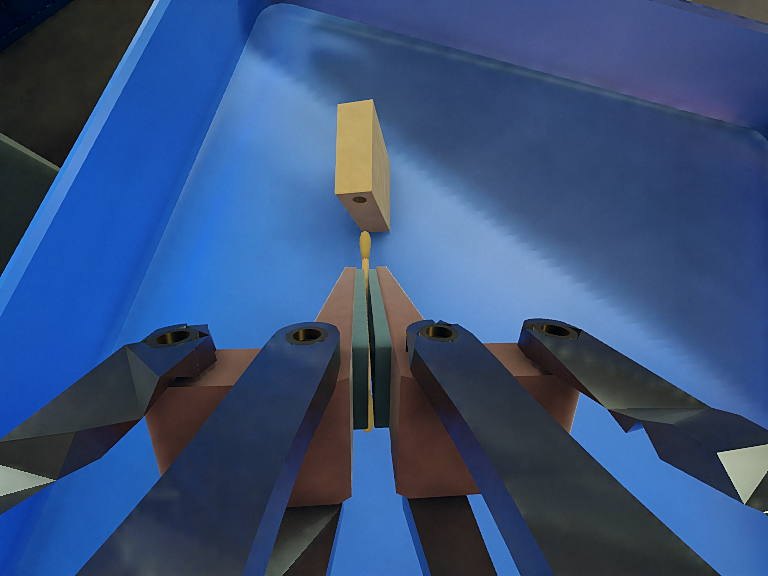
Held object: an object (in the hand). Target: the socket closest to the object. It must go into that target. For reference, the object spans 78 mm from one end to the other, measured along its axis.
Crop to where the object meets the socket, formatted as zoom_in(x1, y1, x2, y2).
zoom_in(300, 160, 430, 290)
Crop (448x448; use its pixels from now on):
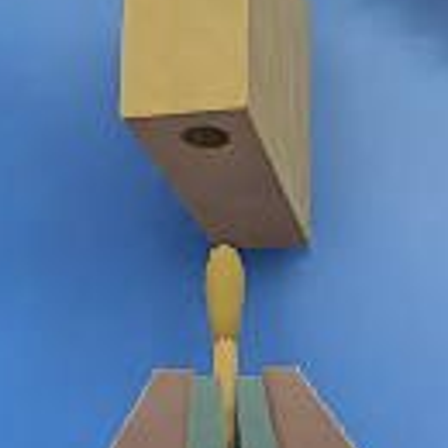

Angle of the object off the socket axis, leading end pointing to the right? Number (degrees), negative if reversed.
-1.2

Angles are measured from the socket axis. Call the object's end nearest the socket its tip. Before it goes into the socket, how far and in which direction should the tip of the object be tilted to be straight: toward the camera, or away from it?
11.2° toward the camera

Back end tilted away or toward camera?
toward

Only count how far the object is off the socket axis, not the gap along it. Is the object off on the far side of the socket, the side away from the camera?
Yes

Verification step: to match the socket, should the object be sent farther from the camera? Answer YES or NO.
NO
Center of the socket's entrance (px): [205, 137]
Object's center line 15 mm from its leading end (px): [225, 356]
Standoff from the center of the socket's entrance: 13 mm
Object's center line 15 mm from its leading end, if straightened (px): [222, 364]
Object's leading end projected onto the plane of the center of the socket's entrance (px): [225, 152]
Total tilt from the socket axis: 11.3 deg
